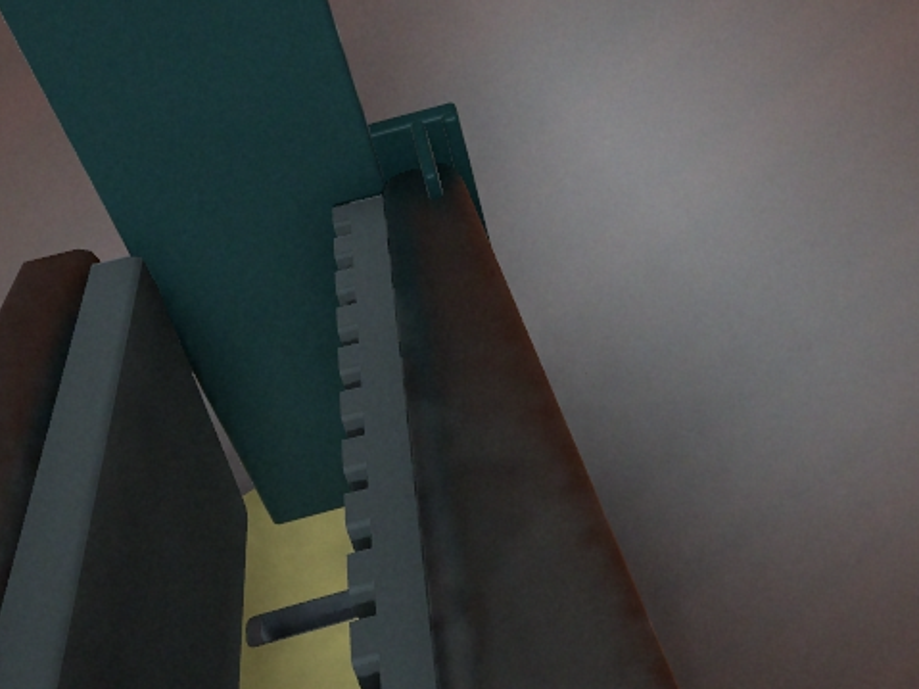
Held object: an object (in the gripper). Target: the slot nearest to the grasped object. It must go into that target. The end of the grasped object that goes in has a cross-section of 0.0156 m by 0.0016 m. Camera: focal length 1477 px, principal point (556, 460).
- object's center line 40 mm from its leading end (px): (193, 64)
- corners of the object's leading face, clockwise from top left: (272, 511), (474, 457), (478, 474), (274, 529)
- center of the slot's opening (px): (363, 600)
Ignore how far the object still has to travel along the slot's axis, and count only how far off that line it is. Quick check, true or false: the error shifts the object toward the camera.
True
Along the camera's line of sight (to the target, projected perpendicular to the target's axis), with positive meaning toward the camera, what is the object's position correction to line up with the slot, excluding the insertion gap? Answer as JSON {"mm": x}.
{"mm": -3.3}
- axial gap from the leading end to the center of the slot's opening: 12.5 mm
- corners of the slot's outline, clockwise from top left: (260, 616), (462, 559), (467, 584), (261, 643)
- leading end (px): (374, 493)
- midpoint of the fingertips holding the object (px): (288, 384)
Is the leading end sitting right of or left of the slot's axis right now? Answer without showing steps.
right
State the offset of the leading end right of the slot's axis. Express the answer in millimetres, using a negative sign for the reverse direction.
3.8
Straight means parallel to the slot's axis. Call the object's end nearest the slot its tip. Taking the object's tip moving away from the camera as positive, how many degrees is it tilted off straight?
14°
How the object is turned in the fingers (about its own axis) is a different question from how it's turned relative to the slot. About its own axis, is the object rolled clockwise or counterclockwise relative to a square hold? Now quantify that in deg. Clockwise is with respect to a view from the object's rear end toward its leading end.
counterclockwise, 1°
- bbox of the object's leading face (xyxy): [272, 457, 478, 529]
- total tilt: 14°
